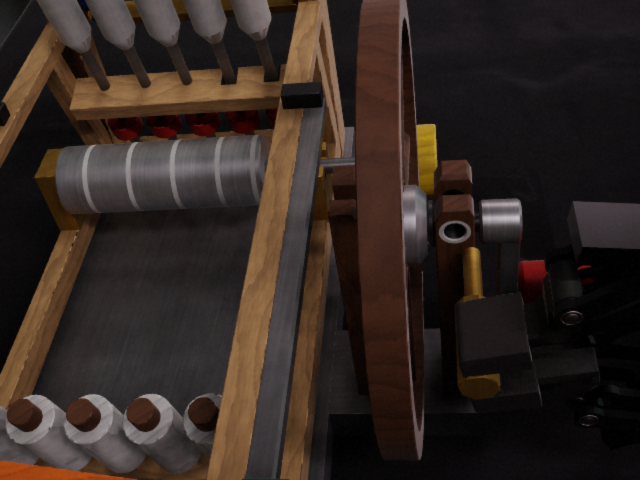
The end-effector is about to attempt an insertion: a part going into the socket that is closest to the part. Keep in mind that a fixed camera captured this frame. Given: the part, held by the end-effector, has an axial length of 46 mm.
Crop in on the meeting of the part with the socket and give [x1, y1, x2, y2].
[430, 210, 540, 320]
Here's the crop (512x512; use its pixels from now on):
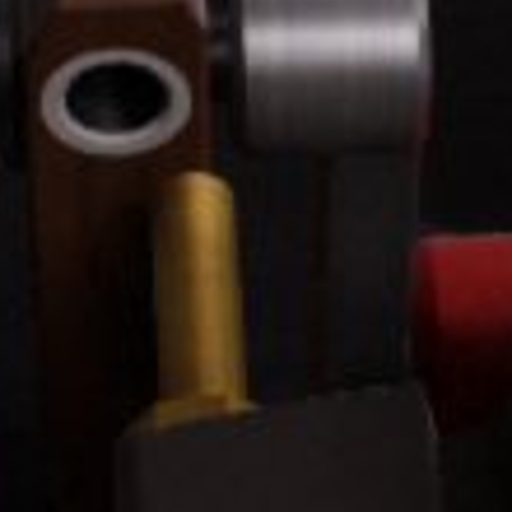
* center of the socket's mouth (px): (115, 101)
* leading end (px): (191, 189)
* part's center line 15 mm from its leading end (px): (202, 380)
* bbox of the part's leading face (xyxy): [149, 162, 232, 216]
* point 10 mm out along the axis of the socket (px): (120, 224)
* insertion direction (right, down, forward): [0.08, -0.73, 0.68]
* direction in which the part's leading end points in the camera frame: [0.08, -0.74, 0.67]
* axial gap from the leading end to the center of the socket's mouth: 2 mm
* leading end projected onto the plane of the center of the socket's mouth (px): (190, 171)
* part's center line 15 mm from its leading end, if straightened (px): (201, 377)

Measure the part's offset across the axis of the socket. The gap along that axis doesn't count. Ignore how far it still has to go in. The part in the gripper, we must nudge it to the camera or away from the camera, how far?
To the camera, 6 mm.

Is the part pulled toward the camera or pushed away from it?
pushed
